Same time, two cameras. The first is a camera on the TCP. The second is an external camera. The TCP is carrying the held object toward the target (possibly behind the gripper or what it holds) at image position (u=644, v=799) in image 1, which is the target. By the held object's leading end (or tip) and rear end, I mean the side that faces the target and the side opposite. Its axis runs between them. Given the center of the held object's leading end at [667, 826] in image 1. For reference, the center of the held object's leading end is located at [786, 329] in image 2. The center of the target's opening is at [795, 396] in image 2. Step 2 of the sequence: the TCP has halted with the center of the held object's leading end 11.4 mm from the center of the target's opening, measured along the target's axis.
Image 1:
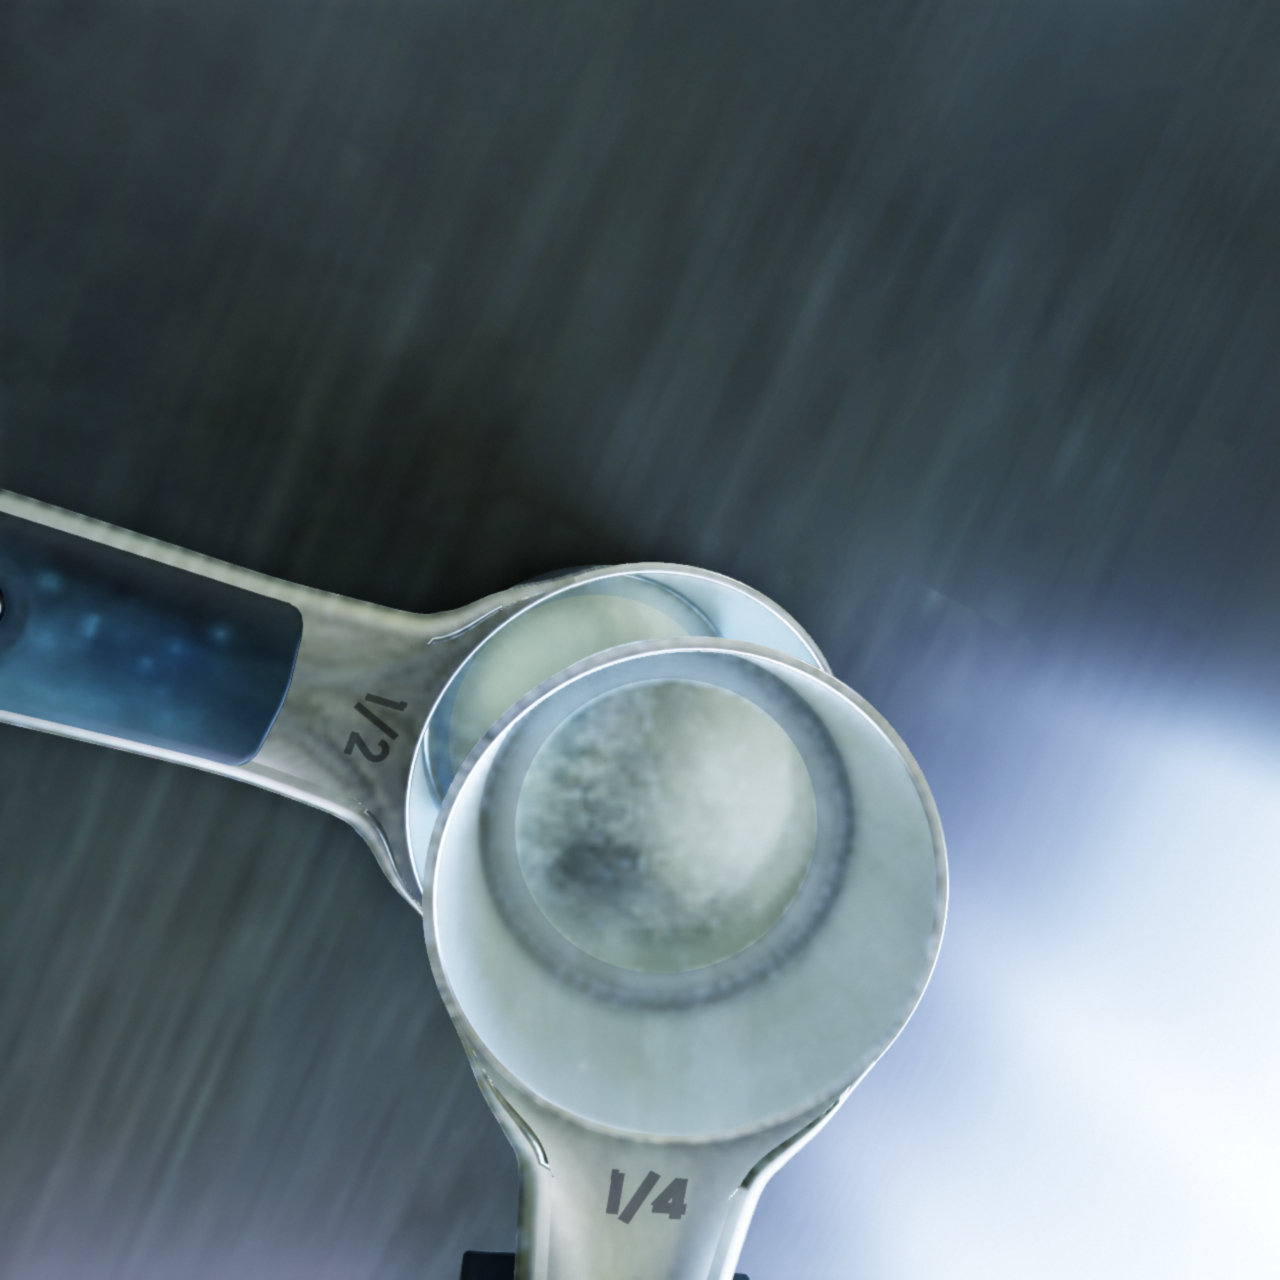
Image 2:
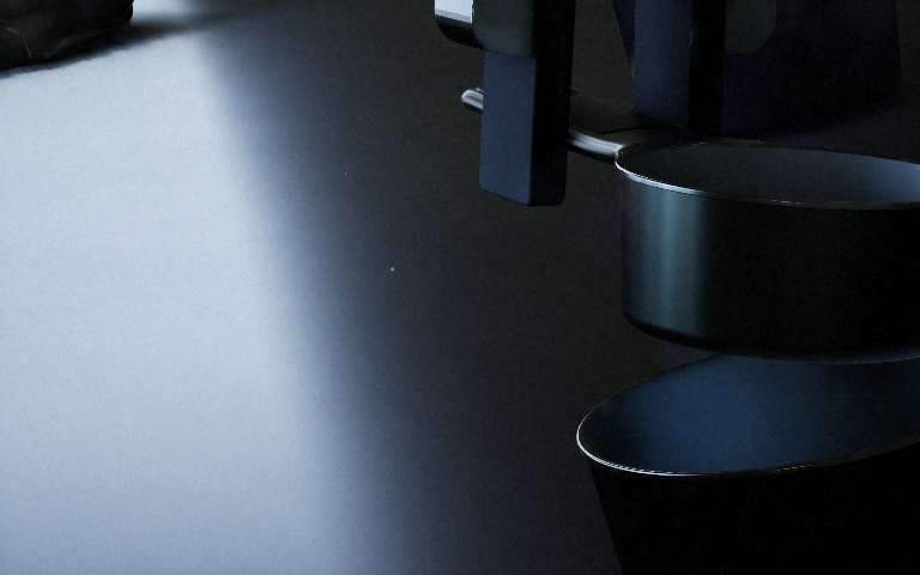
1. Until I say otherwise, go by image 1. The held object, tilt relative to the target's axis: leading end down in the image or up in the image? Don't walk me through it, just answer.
Down

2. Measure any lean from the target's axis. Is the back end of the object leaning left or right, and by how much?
Left, 13°

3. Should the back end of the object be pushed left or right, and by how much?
Right, 13°

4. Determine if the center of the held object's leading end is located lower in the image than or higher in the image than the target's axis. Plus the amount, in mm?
Higher, 0.5 mm
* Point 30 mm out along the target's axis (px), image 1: [719, 892]
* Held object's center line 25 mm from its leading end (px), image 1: [690, 898]
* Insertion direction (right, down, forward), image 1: [-0.30, -0.20, 0.93]
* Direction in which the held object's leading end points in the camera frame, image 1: [-0.07, -0.10, 0.99]
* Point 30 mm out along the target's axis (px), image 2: [764, 219]
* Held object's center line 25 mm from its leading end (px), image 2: [798, 176]
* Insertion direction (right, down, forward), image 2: [0.19, 0.95, 0.23]
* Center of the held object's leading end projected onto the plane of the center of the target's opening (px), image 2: [798, 396]
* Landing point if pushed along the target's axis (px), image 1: [643, 796]
